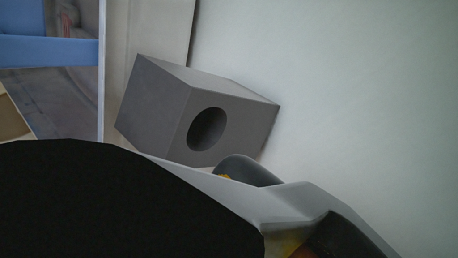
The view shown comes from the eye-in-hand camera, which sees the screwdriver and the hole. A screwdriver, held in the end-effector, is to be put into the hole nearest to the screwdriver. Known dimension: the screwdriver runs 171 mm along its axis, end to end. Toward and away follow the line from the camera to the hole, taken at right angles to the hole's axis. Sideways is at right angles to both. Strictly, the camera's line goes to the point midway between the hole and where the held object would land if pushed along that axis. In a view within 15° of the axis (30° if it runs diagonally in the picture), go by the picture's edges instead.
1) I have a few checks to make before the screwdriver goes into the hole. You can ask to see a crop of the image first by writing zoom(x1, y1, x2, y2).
zoom(80, 30, 260, 210)
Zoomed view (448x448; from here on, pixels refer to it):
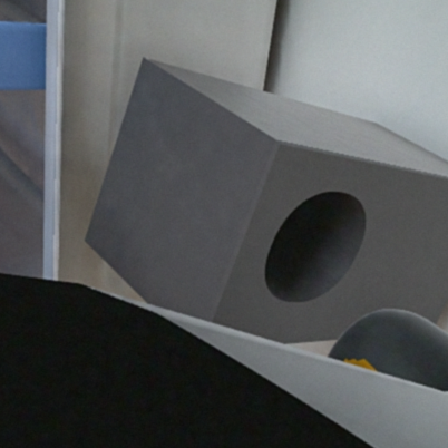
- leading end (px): [352, 342]
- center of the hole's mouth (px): [317, 248]

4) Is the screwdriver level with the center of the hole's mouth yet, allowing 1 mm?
no
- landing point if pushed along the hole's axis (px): [248, 258]
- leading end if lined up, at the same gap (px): [420, 322]

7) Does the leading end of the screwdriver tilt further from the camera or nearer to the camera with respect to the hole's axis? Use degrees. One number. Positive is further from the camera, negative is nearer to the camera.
-7

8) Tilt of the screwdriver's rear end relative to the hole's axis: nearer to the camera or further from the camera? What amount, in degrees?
further, 7°

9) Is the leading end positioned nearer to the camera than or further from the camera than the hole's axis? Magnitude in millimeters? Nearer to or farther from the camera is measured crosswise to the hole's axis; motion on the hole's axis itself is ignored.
nearer, 10.8 mm

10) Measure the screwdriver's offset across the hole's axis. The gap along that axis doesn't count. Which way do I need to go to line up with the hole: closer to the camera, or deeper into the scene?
Deeper into the scene.

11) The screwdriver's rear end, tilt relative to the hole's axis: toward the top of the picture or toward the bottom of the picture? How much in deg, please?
down, 4°
